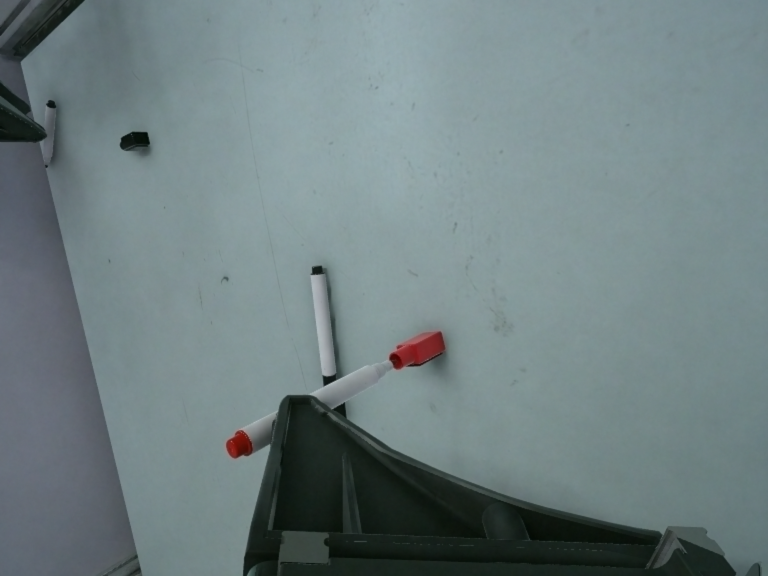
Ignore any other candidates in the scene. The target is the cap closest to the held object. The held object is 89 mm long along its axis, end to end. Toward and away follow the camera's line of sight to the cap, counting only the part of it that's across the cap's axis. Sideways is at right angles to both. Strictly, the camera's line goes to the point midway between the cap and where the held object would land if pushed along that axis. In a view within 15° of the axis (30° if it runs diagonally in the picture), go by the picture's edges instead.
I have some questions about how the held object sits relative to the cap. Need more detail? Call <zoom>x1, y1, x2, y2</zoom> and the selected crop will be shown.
<zoom>340, 310, 440, 410</zoom>
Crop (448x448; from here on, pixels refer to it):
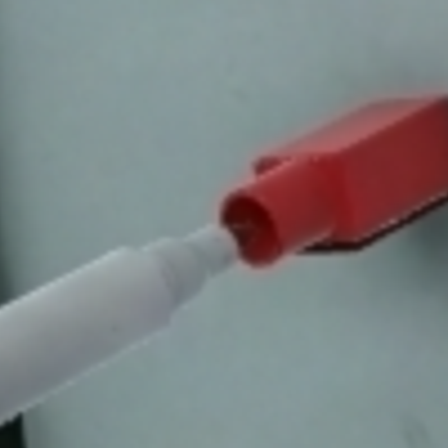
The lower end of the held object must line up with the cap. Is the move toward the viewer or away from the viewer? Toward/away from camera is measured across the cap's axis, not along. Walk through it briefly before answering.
Leading end at (251, 230), cap at (250, 228)
Gap along the axis ≈ 9.9 mm
Pushed straight in, it lands at (309, 200)
Its miss has a component of 65.1 px toward the viewer
Scale that way ≈ 6.67 px/mm
Offset = 65.1 / 6.67 = 9.8 mm
Answer: away
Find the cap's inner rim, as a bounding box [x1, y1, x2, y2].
[224, 196, 277, 260]
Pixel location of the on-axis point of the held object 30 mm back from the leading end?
(56, 335)
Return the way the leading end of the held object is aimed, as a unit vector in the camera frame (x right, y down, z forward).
[0.63, -0.22, 0.75]
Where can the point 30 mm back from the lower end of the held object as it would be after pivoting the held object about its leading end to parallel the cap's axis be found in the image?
(53, 334)
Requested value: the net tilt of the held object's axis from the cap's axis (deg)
1 deg
